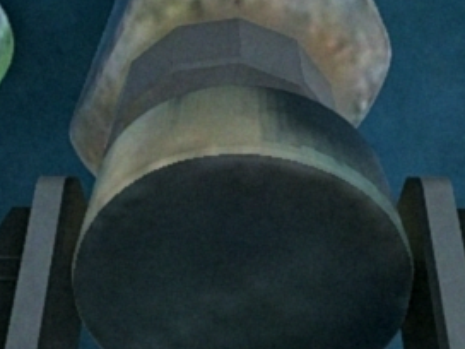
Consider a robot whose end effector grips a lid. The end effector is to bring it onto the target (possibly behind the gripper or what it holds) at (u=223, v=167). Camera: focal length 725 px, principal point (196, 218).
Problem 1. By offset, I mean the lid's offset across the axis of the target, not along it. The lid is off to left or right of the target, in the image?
Right
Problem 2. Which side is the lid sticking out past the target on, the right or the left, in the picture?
right
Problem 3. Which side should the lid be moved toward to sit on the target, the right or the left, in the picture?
left
